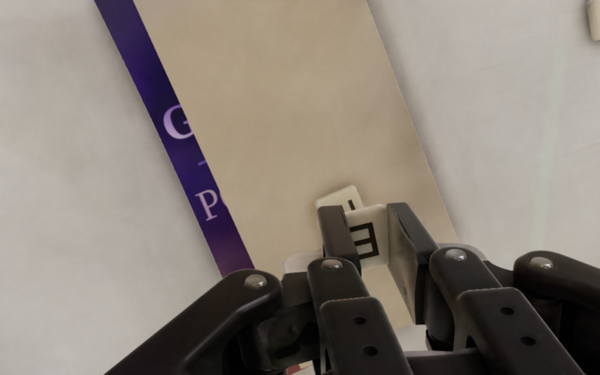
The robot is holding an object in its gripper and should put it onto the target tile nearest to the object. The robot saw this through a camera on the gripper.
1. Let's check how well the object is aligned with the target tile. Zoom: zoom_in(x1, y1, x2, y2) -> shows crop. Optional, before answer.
zoom_in(250, 120, 420, 290)
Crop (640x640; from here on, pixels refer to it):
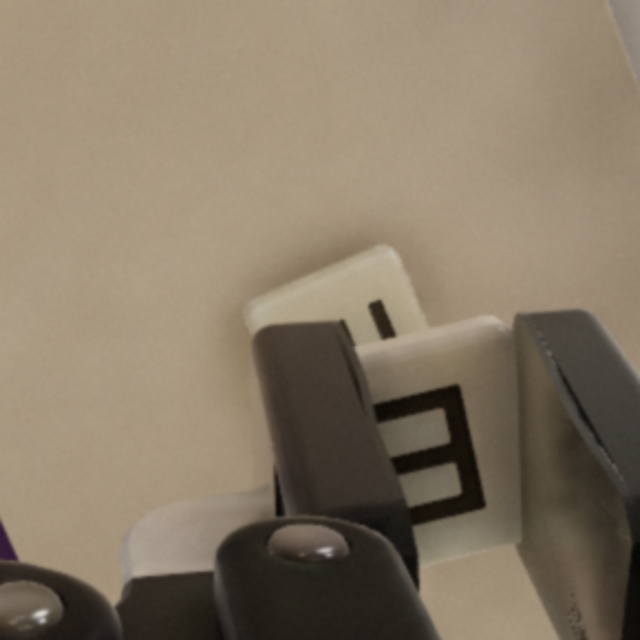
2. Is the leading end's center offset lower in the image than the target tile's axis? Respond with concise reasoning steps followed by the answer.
Leading end at (416, 442), target tile at (349, 352)
Gap along the axis ≈ 58.7 mm
Pushed straight on, it lands at (330, 325)
Its miss has a component of 27.6 px toward the top of the picture
Scale that way ≈ 8.52 px/mm
Offset = 27.6 / 8.52 = 3.2 mm
Answer: No
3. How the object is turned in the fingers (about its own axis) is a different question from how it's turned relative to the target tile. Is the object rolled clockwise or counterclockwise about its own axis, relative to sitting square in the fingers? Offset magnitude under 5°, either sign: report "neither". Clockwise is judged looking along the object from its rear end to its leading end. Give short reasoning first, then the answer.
Across its leading end, its midline runs from (309, 468) to (523, 416)
Square in the fingers, that would run from (306, 449) to (525, 435)
So it's rolled about 10° counterclockwise
Answer: Counterclockwise
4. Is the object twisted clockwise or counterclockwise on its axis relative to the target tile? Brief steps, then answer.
Across its leading end, its midline runs from (309, 468) to (523, 416)
Matched to the target tile, that would run from (314, 486) to (518, 398)
So it's rolled about 10° clockwise
Answer: Clockwise
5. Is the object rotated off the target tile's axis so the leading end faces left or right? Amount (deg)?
0°
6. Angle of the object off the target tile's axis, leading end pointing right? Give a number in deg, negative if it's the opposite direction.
0
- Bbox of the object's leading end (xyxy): [284, 310, 546, 573]
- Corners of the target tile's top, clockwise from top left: (240, 309), (395, 243), (458, 394), (305, 460)
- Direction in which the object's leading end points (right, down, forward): [-0.06, -0.13, 0.99]
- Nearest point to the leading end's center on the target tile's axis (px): (442, 478)
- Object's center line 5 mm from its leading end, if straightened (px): (426, 456)
